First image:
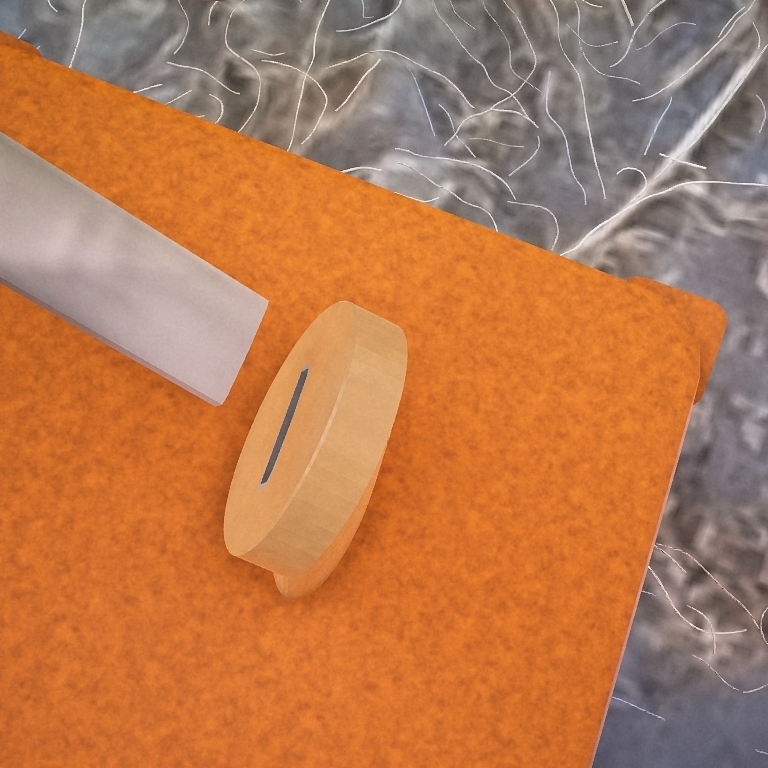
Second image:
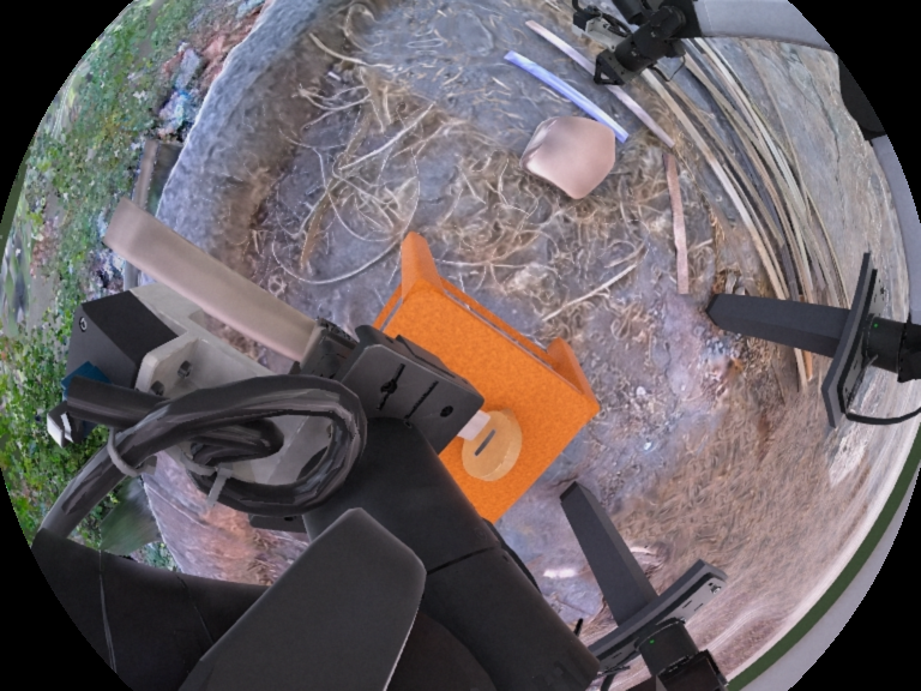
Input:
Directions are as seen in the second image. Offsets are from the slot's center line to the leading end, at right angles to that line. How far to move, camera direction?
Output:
5 mm away from the camera.

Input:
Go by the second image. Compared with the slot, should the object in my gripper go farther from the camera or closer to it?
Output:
It should go farther from the camera.

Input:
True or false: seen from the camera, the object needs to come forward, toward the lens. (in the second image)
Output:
False

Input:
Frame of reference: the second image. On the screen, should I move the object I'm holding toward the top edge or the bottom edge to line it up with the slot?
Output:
bottom

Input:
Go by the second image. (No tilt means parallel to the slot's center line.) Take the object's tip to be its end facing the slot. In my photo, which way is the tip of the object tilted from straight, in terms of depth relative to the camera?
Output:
Away from the camera
